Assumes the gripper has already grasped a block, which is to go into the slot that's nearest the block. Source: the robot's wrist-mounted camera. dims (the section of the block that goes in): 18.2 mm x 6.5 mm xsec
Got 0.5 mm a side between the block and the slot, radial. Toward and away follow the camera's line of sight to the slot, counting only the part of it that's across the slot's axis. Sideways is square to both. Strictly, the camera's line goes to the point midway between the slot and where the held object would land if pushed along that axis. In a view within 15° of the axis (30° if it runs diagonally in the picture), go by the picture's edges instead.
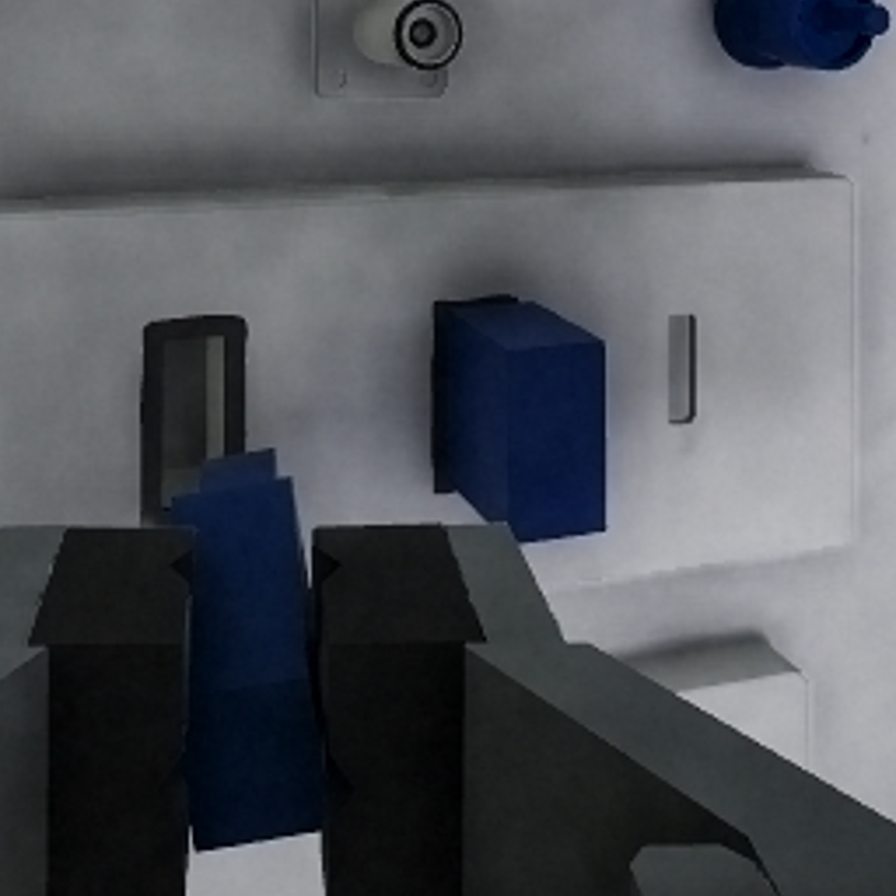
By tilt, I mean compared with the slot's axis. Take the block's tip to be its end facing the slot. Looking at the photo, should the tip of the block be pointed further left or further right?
It should be pointed further left.
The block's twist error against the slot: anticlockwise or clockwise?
The twist error is anticlockwise.
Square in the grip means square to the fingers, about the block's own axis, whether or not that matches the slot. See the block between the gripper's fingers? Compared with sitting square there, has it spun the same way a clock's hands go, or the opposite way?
It has spun the opposite way to a clock's hands, by 10°.
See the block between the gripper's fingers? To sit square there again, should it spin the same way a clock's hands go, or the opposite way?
It should spin the same way as a clock's hands, by 10°.
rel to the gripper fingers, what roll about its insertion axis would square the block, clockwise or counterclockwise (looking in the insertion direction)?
clockwise
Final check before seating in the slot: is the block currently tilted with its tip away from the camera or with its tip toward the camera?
It is tilted with its tip 7° away from the camera.
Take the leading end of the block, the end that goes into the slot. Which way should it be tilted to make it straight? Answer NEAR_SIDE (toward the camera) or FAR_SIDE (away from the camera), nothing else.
NEAR_SIDE
